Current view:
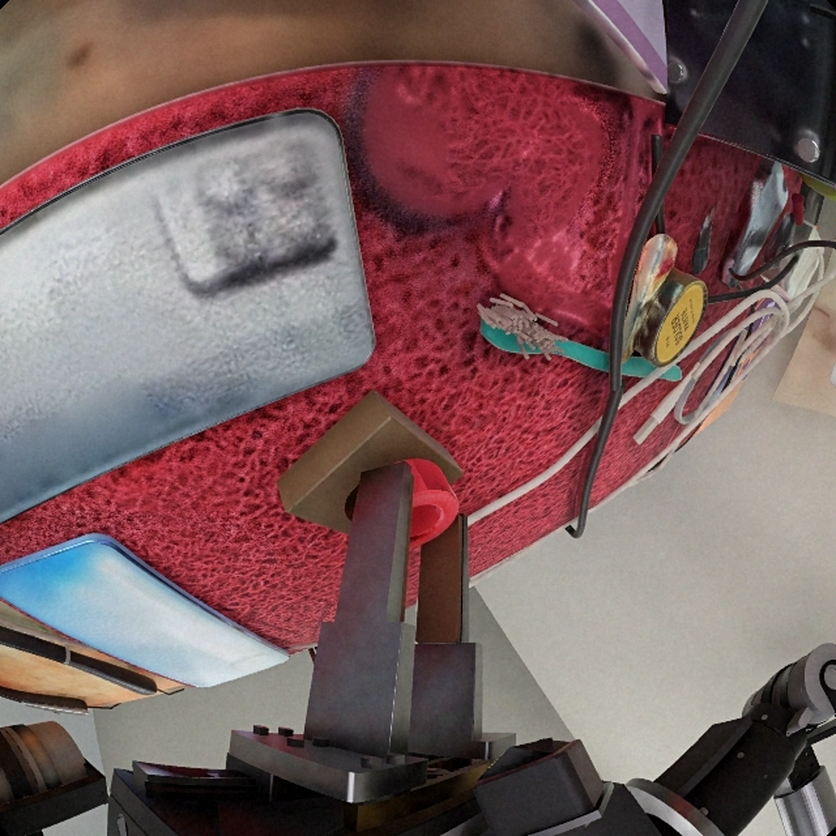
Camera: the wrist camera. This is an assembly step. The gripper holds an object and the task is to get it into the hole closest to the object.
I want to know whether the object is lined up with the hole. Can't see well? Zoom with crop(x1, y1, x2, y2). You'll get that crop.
crop(320, 420, 500, 600)
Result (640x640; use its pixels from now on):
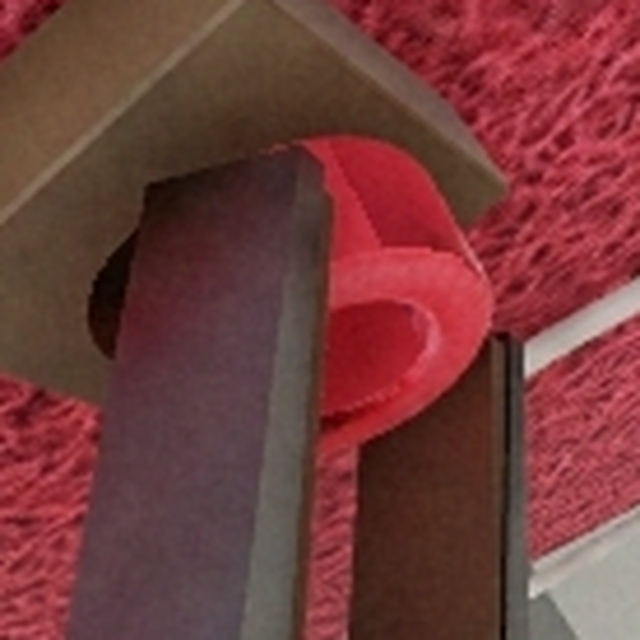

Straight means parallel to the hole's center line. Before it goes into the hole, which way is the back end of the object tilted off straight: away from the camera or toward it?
The back end is tilted 3° toward the camera.

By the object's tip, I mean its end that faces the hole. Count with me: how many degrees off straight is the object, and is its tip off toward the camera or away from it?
3 degrees, away from the camera.

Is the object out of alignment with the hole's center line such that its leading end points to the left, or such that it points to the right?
Right

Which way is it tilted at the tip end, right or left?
right
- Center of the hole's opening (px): (235, 274)
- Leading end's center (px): (289, 246)
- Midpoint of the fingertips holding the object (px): (351, 281)
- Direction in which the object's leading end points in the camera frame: [-0.36, -0.61, 0.71]
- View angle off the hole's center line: 56°
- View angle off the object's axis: 53°
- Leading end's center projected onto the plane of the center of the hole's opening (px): (283, 235)
